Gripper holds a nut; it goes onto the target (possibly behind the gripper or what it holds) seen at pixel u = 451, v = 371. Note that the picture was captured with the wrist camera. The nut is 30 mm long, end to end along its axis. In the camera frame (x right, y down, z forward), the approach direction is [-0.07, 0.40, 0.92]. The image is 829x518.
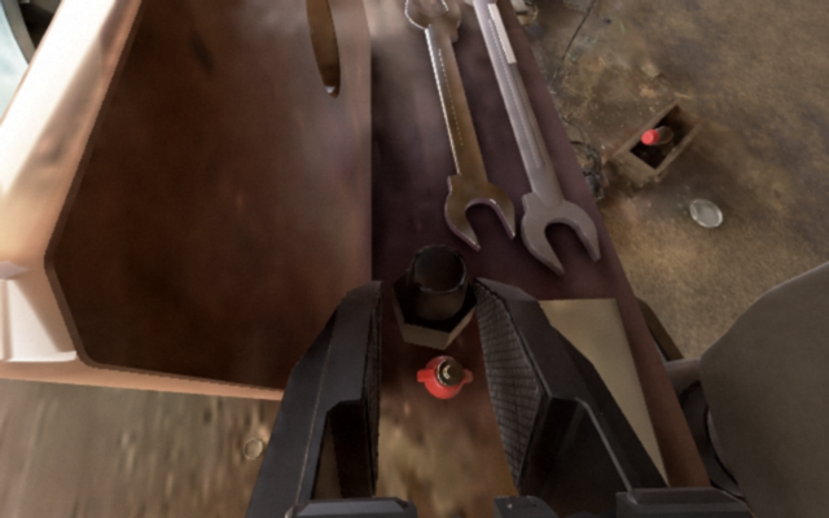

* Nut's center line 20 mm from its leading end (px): (435, 286)
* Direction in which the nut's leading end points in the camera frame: [-0.04, 0.51, 0.86]
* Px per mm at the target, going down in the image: 2.6

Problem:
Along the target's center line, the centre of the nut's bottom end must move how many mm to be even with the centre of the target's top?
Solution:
Unclear from nearly end-on: roughly 31 to 47 mm. A look from the side would settle it.
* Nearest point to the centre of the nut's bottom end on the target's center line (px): (471, 358)
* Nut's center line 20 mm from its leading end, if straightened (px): (438, 294)
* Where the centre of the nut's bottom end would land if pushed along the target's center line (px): (420, 336)

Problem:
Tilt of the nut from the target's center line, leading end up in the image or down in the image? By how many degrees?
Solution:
7.0° down

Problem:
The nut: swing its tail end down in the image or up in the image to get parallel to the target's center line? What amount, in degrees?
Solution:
7.0° down

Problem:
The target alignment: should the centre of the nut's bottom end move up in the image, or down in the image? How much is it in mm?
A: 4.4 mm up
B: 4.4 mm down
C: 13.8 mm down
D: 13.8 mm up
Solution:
C

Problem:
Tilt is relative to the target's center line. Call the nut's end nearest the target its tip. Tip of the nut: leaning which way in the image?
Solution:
Right

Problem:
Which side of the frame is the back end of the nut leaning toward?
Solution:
Left
